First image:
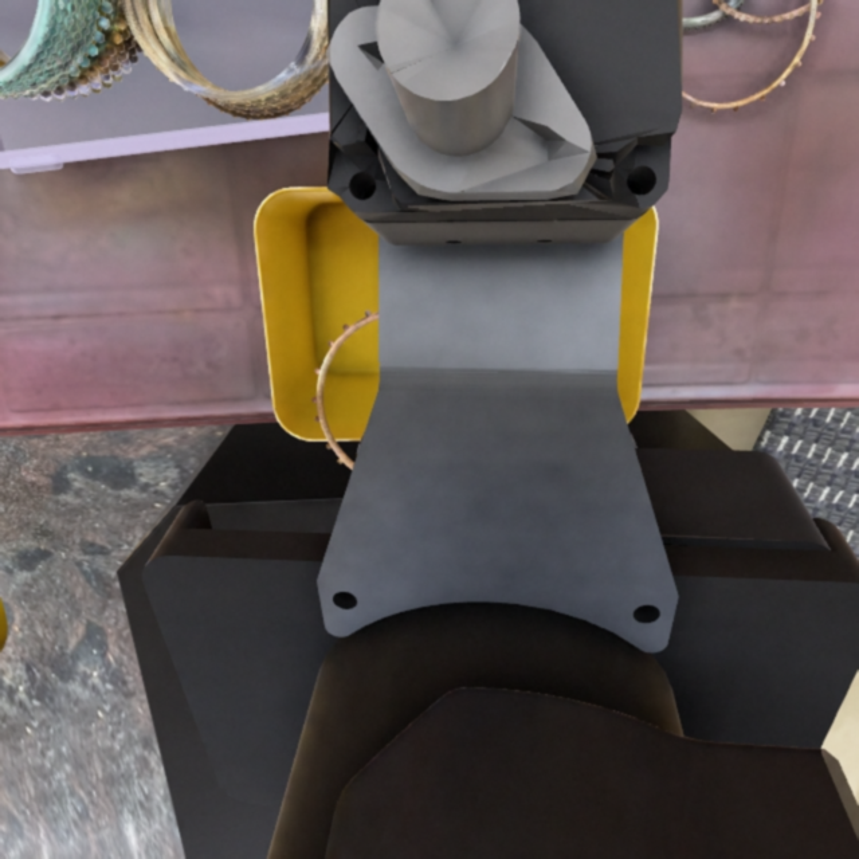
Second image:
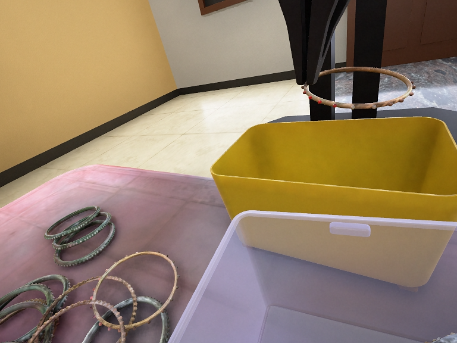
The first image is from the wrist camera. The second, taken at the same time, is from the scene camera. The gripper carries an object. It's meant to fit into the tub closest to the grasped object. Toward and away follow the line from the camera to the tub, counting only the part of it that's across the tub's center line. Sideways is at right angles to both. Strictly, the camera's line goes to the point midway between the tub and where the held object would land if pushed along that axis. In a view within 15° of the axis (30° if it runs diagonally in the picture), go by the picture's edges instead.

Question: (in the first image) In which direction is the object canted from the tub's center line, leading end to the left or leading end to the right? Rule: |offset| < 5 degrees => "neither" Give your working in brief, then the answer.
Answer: Leading end at (408,401)
10 mm back along its center line: (402,408)
If it were straight, that would be at (407,412)
The difference has a component of 5.6 px to the left
At about 3.55 px/mm, that's 5.6 / 3.55 = 1.6 mm
Its back end leans asin(1.6 / 10) = 9° that way, so its leading end points to the right
=> Right
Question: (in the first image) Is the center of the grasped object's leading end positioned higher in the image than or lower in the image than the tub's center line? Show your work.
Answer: Leading end at (408,401), tub at (456,320)
Gap along the axis ≈ 29.2 mm
Pushed straight in, it lands at (408,374)
Its miss has a component of 53.4 px toward the bottom of the picture
Scale that way ≈ 2.94 px/mm
Offset = 53.4 / 2.94 = 18.2 mm
=> Lower
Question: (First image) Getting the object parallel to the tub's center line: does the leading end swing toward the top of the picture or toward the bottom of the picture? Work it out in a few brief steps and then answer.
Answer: Leading end at (408,401)
10 mm back along its center line: (402,408)
If it were straight, that would be at (407,412)
The difference has a component of 3.9 px toward the top of the picture
At about 3.35 px/mm, that's 3.9 / 3.35 = 1.2 mm
Its back end leans asin(1.2 / 10) = 7° that way, so its leading end points toward the bottom of the picture
=> Up
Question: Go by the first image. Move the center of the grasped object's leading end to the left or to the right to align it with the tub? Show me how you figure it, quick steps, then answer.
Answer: Leading end at (408,401), tub at (456,320)
Gap along the axis ≈ 29.2 mm
Pushed straight in, it lands at (408,374)
Its miss has a component of 48.1 px to the left
Scale that way ≈ 3.0 px/mm
Offset = 48.1 / 3.0 = 16.0 mm
=> Right
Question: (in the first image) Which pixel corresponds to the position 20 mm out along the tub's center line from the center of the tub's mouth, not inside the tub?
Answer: (461,334)
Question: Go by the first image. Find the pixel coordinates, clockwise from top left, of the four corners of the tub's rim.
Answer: (255,192), (658,189), (632,432), (278,437)
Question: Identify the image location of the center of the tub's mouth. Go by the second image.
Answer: (319,146)
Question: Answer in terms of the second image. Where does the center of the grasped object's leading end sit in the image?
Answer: (353,87)
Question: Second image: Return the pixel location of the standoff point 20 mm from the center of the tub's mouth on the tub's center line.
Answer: (318,115)
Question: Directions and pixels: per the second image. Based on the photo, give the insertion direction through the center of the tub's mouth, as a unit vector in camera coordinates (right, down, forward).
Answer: [0.23, 0.84, 0.49]
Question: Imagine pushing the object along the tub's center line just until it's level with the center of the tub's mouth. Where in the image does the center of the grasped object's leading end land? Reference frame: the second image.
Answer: (351,133)
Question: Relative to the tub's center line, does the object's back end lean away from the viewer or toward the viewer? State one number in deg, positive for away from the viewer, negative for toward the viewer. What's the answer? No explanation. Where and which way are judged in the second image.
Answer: -8
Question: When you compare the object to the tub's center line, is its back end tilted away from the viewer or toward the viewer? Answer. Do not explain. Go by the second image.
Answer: Toward
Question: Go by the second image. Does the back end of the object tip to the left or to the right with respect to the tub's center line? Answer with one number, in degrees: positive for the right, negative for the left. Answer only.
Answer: 8
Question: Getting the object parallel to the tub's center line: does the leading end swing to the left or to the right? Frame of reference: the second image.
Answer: Right
